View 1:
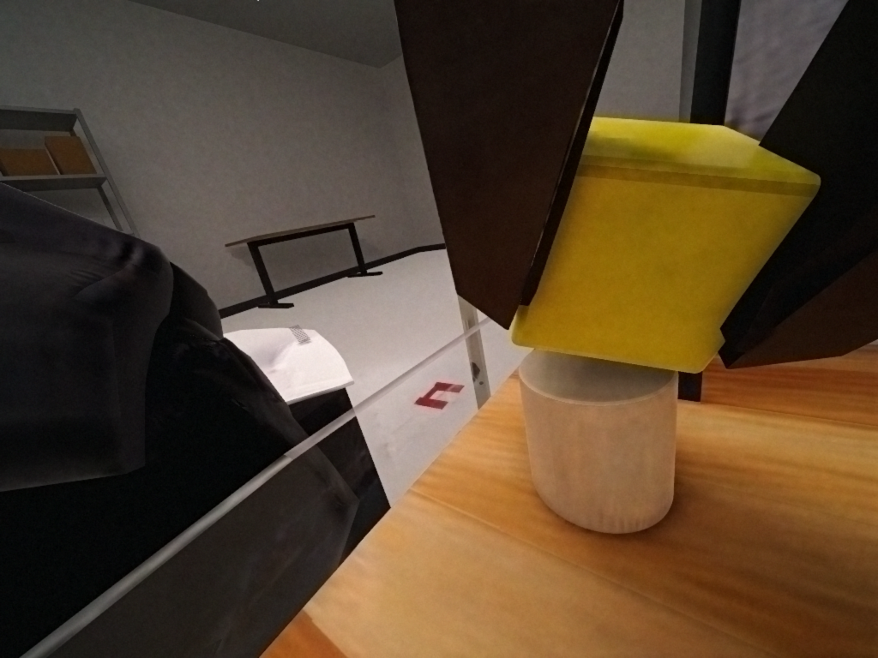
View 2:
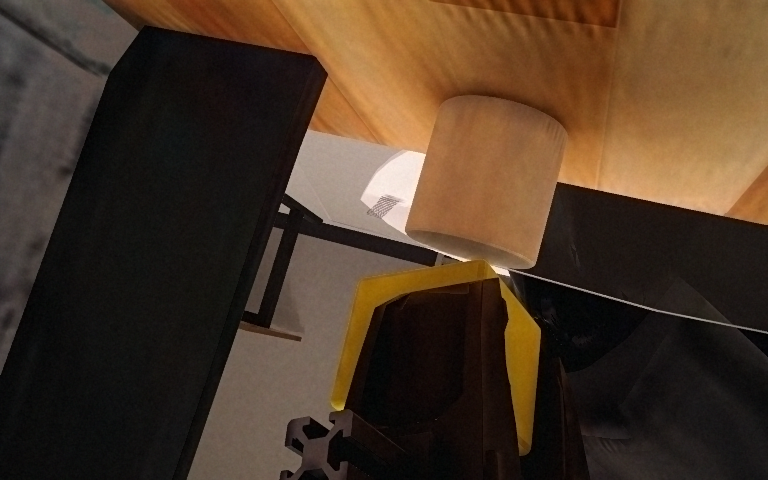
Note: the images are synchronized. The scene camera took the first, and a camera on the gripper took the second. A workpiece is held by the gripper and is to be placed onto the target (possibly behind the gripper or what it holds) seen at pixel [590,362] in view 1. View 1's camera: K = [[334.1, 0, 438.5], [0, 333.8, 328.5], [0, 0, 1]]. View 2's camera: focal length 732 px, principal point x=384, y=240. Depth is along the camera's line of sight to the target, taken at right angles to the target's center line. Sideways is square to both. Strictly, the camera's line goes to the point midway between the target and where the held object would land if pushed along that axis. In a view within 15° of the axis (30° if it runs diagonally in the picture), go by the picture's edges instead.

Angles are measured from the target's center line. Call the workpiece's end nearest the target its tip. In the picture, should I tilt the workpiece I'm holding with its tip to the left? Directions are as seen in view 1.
No
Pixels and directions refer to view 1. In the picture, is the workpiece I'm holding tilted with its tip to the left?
Yes
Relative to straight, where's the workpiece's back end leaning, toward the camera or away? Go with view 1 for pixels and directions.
It's leaning toward the camera.
